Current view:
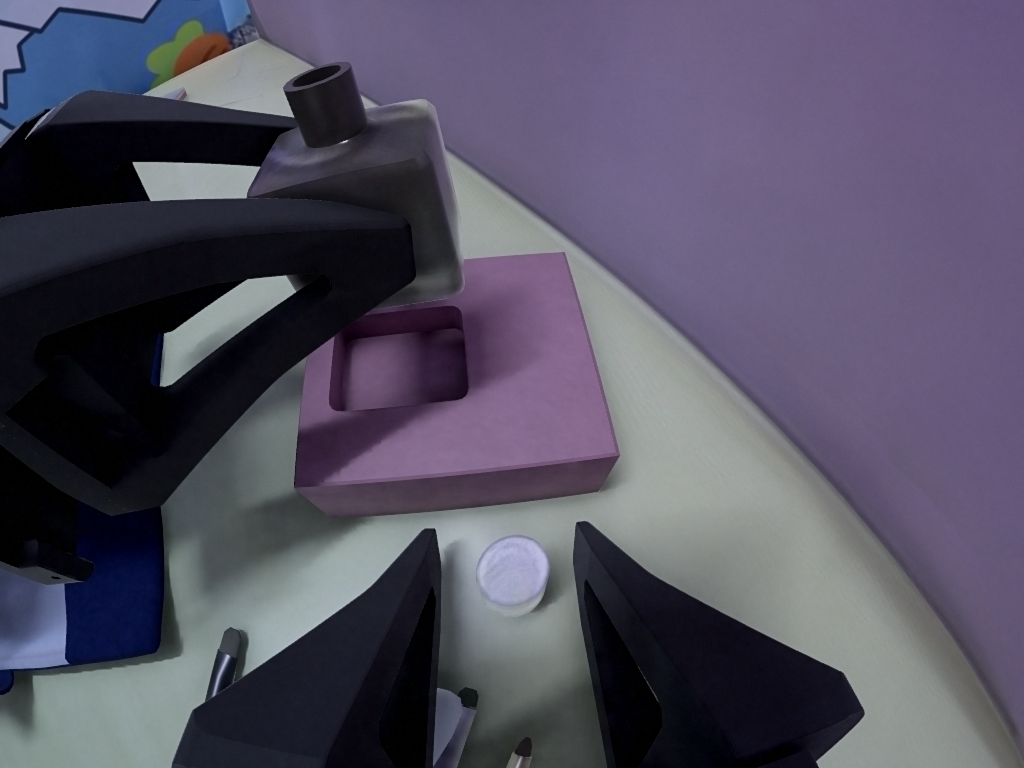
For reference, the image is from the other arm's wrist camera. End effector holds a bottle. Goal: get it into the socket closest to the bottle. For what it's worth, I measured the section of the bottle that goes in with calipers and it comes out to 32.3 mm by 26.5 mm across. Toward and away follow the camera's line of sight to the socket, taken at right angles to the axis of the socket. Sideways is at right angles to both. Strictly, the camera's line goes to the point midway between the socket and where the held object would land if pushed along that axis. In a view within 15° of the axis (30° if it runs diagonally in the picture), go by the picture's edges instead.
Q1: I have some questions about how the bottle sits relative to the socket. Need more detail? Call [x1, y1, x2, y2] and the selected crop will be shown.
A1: [180, 0, 780, 600]
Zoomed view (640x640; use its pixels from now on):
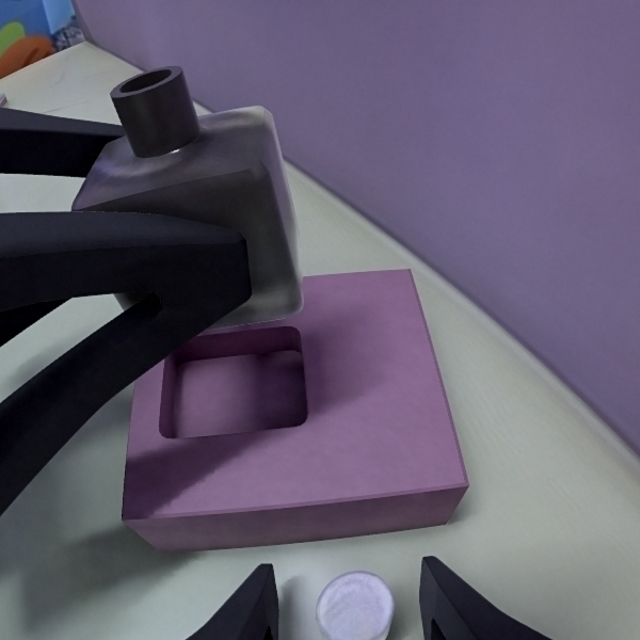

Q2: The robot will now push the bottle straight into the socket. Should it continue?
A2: Not yet. Tilt the bottle's upper end 4.4° to the right, pivoting on its lower end. Shift the bottle 4 mm to the left. Then slide it straight in.

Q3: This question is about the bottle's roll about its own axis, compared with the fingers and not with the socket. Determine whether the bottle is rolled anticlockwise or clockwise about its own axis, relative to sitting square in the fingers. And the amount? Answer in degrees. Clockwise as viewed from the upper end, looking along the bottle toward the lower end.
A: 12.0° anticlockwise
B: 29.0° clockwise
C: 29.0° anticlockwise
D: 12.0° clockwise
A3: D
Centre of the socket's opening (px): [231, 379]
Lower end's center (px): [222, 282]
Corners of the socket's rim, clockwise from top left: [166, 339], [300, 324], [309, 425], [156, 440]
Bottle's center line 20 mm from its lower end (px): [194, 202]
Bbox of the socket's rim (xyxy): [156, 324, 309, 440]
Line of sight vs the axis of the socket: 36.7°
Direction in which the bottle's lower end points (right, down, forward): [0.06, 0.50, 0.86]
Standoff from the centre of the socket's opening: 32 mm
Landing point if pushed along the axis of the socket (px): [247, 375]
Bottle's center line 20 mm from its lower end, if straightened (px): [202, 200]
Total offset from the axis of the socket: 4 mm
